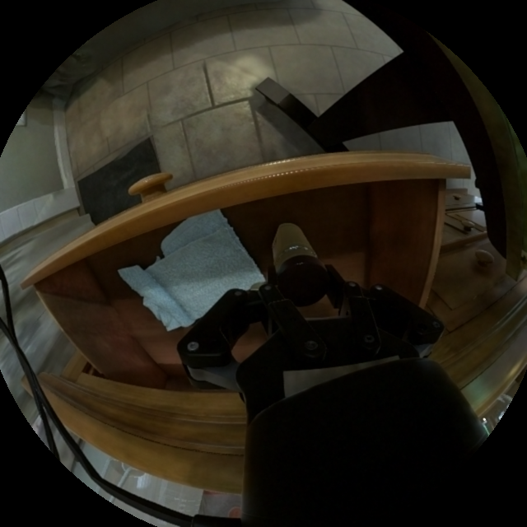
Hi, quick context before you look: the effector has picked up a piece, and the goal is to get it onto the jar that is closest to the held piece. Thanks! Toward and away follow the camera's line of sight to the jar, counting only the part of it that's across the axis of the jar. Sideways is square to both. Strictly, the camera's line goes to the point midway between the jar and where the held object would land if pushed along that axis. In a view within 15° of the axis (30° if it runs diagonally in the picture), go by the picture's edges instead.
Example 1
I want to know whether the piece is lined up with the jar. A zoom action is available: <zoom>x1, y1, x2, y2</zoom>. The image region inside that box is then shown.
<zoom>260, 230, 360, 330</zoom>
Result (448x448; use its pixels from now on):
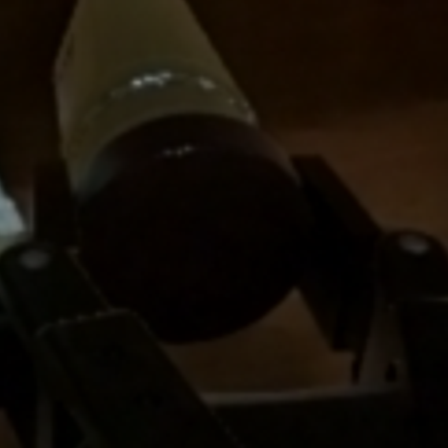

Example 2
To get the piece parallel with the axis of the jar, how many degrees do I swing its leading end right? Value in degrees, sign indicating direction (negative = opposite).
-2

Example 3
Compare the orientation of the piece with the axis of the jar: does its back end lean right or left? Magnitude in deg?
Left, 2 degrees

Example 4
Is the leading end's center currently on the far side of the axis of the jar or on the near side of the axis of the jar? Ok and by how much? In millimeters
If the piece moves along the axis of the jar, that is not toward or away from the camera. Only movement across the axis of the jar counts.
Near side, 1 mm

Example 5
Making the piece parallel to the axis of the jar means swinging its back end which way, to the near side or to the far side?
Near side

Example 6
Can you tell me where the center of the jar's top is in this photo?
(176, 194)

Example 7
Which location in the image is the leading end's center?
(184, 215)

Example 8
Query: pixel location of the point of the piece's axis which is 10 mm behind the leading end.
(193, 248)

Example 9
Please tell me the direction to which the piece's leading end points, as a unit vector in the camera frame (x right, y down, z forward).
[0.00, -0.51, 0.86]

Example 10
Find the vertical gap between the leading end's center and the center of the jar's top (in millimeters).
9 mm

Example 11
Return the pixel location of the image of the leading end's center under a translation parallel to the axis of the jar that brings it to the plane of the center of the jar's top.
(175, 190)

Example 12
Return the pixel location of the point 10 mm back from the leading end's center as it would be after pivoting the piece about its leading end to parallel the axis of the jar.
(193, 245)

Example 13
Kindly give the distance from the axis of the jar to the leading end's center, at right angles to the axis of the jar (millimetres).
1 mm

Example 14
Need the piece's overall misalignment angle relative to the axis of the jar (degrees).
3 degrees
